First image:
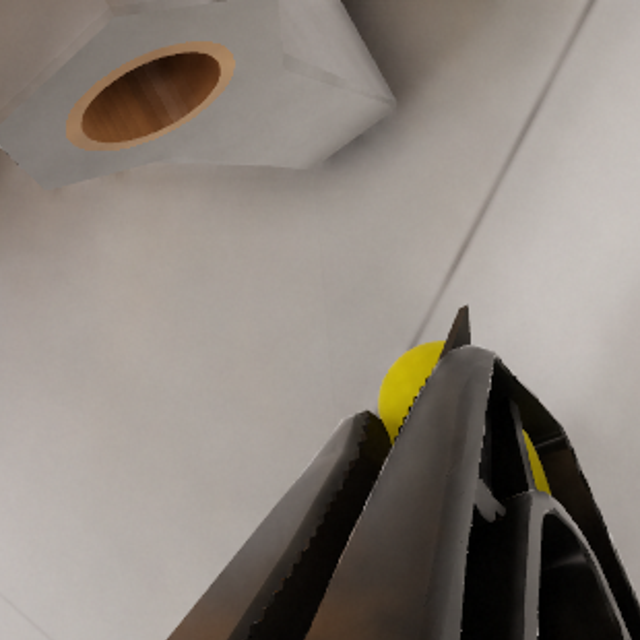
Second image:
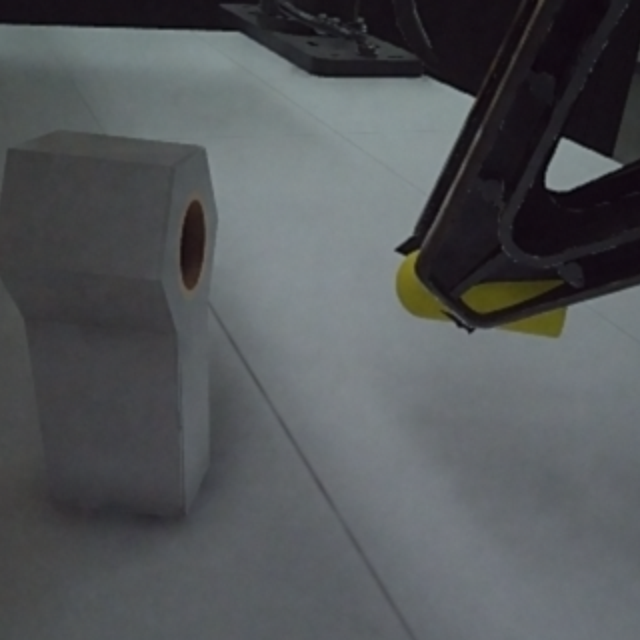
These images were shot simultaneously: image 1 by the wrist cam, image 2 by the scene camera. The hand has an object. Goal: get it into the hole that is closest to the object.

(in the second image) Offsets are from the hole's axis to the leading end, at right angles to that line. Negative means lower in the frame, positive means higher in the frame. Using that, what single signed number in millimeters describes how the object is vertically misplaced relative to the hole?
-2 mm

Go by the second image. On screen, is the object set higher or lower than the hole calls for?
lower

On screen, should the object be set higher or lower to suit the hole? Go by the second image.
higher

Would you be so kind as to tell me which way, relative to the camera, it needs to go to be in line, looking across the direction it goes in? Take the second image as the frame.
Toward the camera

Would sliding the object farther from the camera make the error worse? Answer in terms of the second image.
Yes

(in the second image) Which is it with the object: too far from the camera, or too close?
Too far from the camera, 9 mm.

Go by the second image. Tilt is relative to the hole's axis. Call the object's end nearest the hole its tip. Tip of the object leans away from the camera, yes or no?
Yes
